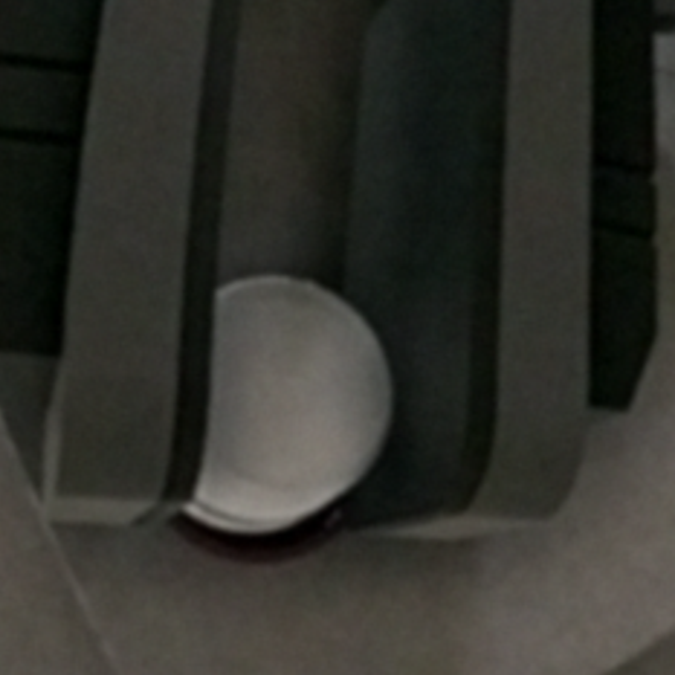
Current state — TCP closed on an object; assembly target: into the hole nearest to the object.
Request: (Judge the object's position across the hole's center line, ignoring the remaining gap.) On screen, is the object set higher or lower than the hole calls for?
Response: lower

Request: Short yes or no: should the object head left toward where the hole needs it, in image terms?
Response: No

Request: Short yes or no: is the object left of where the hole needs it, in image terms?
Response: Yes

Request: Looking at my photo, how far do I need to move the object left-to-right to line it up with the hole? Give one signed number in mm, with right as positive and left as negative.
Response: +1.6 mm

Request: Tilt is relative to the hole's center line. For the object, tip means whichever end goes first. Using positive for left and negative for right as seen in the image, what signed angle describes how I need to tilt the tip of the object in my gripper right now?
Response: -7°

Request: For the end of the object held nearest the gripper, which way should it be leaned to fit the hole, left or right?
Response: left

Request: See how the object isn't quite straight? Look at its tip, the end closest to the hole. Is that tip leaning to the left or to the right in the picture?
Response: Left
